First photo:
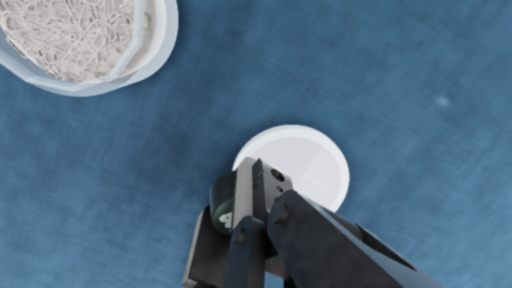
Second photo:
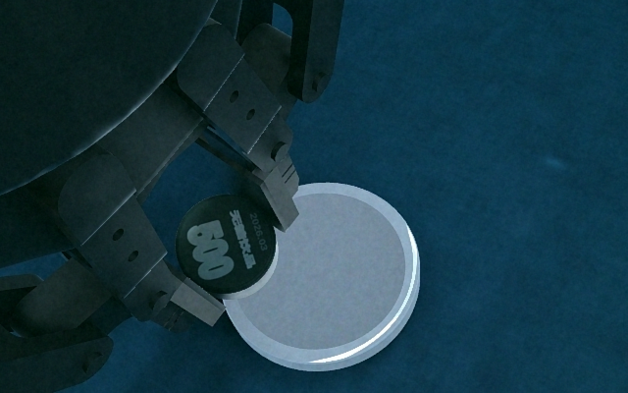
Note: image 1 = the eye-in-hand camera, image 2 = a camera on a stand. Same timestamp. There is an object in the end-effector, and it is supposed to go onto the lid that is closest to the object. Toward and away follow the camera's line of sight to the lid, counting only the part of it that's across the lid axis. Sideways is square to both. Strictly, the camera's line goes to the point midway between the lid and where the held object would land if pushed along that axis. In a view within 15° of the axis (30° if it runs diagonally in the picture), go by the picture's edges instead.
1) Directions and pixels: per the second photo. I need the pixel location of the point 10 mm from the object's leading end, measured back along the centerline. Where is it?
[227, 246]
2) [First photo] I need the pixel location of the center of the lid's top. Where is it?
[290, 185]
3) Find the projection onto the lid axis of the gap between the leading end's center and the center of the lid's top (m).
0.006
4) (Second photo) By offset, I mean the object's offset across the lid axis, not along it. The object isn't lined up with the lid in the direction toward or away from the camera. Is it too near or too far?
Too far
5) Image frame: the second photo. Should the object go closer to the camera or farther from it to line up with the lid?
Closer
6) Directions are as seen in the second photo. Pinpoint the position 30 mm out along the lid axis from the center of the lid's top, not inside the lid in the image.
[303, 213]
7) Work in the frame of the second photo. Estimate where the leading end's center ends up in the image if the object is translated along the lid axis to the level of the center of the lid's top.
[235, 261]
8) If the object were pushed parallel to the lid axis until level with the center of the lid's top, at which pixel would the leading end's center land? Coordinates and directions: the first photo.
[239, 184]
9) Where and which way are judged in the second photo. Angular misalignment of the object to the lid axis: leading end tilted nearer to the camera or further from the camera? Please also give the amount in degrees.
20 deg further
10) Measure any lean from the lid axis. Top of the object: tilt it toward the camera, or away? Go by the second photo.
Away
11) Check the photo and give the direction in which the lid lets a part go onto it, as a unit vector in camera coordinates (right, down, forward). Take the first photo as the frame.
[-0.03, -0.35, 0.94]
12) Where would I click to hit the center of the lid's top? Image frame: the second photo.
[318, 265]
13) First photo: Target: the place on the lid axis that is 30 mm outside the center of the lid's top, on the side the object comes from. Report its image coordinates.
[301, 223]
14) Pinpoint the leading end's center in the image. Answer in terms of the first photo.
[239, 190]
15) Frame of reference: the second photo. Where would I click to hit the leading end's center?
[231, 252]
